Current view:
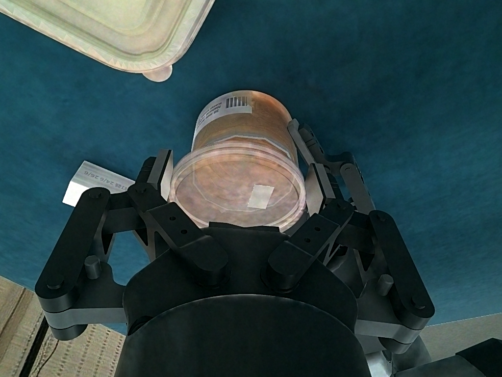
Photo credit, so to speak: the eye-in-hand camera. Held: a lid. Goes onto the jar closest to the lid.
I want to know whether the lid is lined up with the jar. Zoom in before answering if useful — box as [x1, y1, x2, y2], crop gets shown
[170, 70, 420, 320]
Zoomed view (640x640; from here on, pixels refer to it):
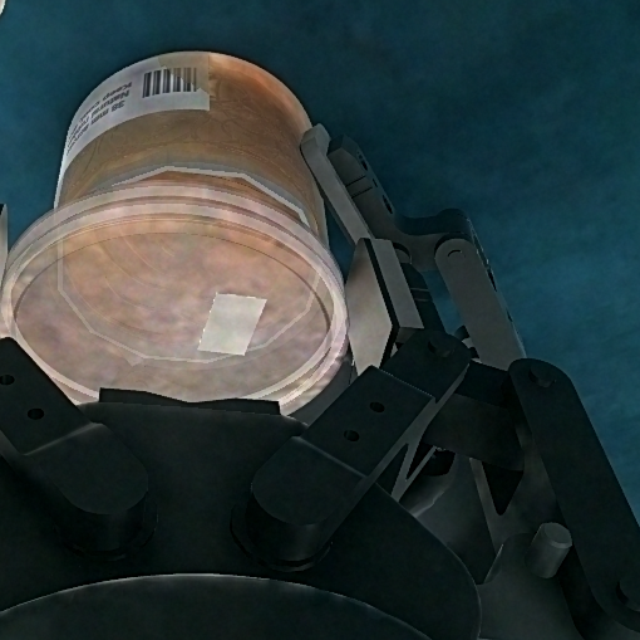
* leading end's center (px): (173, 310)
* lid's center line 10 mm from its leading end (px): (172, 342)
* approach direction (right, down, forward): [-0.01, -0.71, 0.70]
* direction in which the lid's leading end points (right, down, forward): [0.00, -0.76, 0.66]
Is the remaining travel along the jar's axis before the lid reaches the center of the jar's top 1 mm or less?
no
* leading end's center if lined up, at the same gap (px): (188, 356)
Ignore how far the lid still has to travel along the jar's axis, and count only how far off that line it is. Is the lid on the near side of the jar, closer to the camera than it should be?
Yes
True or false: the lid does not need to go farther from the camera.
False
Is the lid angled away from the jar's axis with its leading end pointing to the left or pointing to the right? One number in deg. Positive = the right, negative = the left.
1
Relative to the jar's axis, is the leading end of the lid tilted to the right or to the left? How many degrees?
1 deg right
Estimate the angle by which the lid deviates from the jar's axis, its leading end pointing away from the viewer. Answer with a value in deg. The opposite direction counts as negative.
-4
